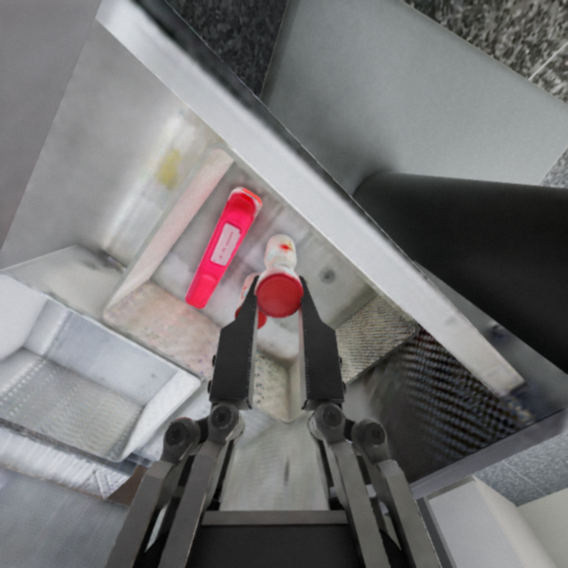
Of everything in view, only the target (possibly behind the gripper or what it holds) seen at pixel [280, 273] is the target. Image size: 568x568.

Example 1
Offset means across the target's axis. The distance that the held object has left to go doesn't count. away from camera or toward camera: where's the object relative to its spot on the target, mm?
toward camera, 7.4 mm
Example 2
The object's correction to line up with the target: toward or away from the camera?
Away
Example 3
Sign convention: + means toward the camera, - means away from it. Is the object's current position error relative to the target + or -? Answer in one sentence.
The error is +.
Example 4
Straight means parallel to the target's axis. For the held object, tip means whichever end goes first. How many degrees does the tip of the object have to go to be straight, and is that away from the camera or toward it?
9.2°, toward the camera
